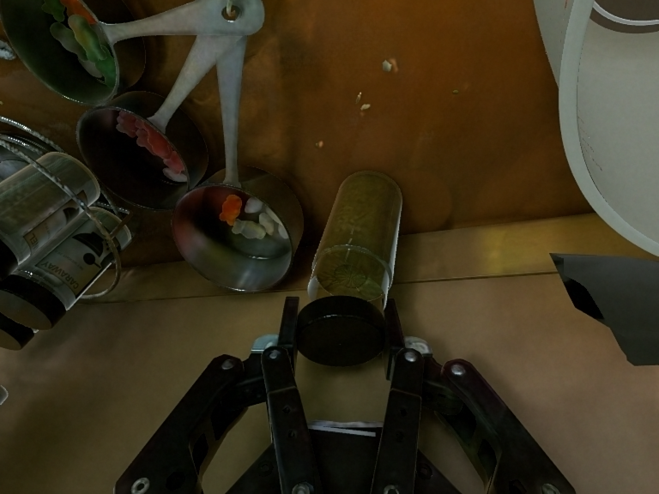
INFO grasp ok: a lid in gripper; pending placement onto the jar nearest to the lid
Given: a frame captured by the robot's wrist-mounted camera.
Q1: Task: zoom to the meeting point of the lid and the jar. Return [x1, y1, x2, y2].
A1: [280, 230, 420, 370]
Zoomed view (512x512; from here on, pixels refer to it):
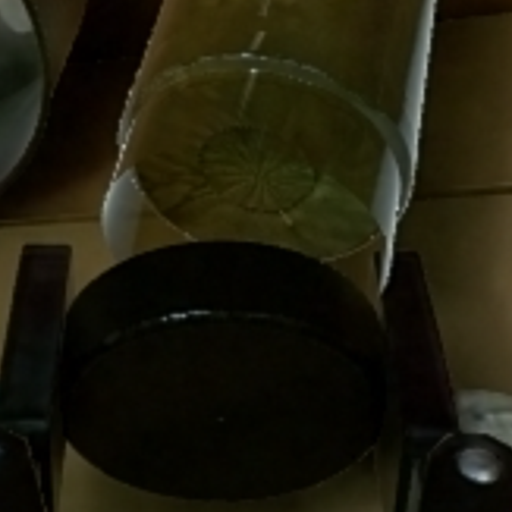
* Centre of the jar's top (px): (259, 178)
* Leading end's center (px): (220, 342)
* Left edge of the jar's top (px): (133, 147)
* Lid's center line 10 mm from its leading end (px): (221, 403)
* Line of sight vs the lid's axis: 54°
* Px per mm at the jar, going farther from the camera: 4.6
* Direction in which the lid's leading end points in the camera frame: [0.01, -0.67, 0.74]
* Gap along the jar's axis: 19.1 mm
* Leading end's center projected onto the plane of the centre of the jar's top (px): (245, 239)
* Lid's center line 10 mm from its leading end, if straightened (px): (206, 402)
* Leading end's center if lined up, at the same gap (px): (234, 282)
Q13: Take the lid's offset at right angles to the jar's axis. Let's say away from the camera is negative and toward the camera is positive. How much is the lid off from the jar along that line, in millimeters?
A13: -14.2 mm
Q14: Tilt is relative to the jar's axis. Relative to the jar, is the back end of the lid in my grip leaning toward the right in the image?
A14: Yes
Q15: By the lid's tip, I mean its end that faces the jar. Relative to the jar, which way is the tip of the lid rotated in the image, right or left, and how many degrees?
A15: Left, 12 degrees
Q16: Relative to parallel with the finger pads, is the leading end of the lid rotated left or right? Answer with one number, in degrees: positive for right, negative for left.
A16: 0
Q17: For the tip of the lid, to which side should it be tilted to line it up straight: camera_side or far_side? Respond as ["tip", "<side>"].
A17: ["tip", "camera_side"]
